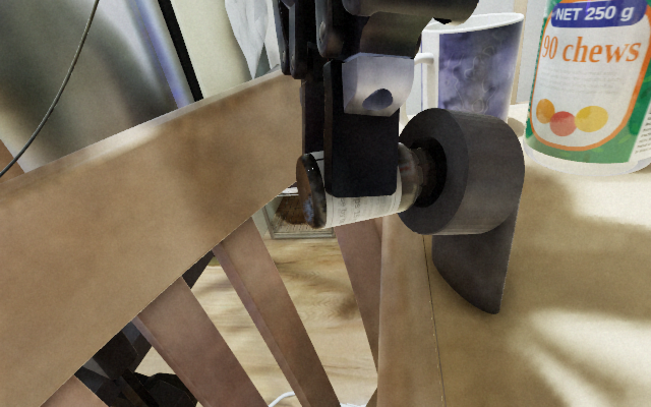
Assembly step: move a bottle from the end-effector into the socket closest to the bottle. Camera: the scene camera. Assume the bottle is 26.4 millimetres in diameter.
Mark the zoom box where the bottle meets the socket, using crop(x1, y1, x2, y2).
crop(280, 60, 520, 300)
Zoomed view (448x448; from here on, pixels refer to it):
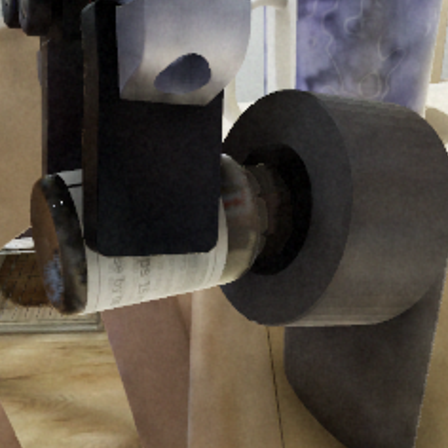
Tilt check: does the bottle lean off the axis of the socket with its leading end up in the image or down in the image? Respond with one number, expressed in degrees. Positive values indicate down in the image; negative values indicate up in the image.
-11.7
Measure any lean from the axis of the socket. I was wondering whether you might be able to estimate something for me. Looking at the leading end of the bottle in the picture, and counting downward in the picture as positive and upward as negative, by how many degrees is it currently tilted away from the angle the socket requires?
-11.7°
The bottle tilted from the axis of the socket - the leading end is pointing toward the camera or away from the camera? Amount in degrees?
4.0 deg toward
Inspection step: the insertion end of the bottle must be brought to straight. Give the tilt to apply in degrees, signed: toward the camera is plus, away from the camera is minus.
-4.0°
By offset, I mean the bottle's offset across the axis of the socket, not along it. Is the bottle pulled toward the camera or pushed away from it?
pulled
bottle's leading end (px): [265, 209]
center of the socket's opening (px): [266, 209]
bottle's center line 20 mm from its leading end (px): [175, 225]
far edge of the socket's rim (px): [228, 207]
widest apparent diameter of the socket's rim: 135 px
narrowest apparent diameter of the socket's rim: 83 px
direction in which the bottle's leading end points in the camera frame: [0.95, -0.18, 0.26]
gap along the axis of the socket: 2 mm
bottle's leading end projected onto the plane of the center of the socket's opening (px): [275, 209]
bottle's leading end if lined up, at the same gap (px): [256, 208]
